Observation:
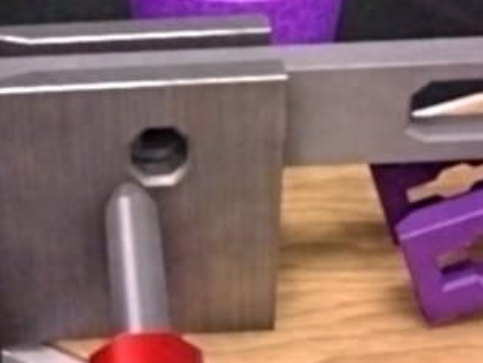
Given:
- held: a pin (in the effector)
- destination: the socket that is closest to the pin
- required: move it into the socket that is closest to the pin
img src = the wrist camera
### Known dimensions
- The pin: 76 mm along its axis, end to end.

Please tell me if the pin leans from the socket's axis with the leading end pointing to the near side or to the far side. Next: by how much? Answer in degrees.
14 degrees to the near side
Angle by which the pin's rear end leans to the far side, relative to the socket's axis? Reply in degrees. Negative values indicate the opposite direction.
14
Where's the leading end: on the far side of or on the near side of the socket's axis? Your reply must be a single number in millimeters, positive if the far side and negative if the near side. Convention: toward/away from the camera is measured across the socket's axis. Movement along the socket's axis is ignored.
4.4
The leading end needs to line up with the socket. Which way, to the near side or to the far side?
near side
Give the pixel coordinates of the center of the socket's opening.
[160, 155]
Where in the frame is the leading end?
[128, 190]
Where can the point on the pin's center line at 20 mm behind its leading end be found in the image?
[138, 289]
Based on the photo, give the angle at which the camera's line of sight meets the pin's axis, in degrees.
48
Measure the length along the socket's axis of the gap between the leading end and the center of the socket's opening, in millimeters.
2.3
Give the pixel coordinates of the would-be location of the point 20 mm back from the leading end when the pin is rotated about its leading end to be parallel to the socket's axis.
[137, 267]
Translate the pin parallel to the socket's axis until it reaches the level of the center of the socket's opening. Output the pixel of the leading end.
[127, 182]
